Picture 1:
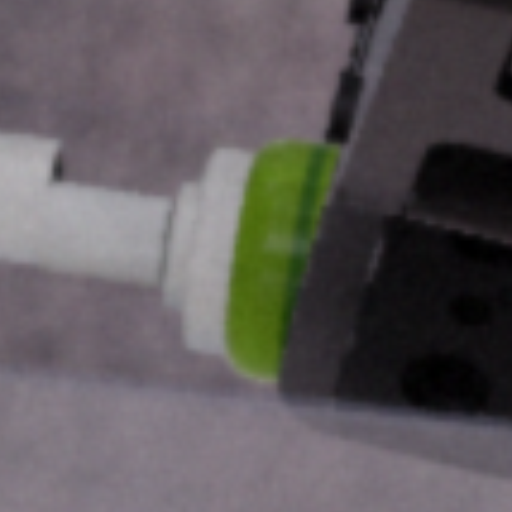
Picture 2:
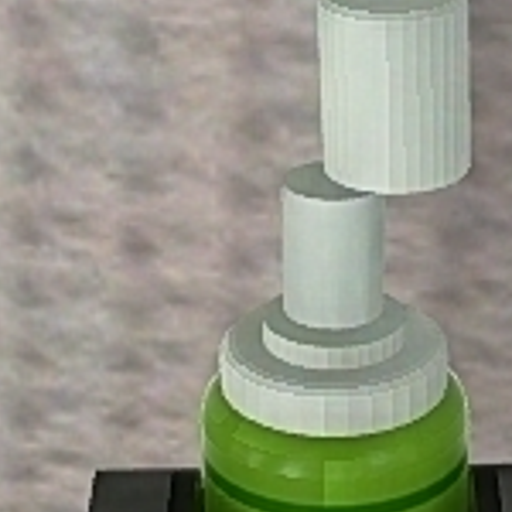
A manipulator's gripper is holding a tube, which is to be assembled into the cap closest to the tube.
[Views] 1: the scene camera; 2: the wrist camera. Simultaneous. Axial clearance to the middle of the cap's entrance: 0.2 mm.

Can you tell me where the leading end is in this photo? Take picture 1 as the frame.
(47, 224)
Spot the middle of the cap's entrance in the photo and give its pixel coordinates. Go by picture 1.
(52, 202)
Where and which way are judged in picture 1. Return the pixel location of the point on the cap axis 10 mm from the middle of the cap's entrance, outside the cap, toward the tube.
(189, 219)
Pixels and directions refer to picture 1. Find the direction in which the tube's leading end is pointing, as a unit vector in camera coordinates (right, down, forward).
[-0.99, -0.15, 0.08]
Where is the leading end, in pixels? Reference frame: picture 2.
(333, 179)
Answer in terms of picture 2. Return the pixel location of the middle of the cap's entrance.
(396, 165)
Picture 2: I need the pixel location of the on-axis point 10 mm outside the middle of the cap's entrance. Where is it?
(400, 307)
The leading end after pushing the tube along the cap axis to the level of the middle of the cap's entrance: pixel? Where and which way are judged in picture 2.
(333, 176)
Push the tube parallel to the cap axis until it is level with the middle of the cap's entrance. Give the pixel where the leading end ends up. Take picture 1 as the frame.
(44, 224)
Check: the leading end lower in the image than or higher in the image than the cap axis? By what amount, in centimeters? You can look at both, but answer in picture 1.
0.16 cm lower
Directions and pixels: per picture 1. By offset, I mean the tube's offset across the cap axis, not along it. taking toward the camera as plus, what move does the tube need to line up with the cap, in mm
-4.0 mm
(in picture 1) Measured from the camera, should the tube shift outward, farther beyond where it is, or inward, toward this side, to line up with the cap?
Outward
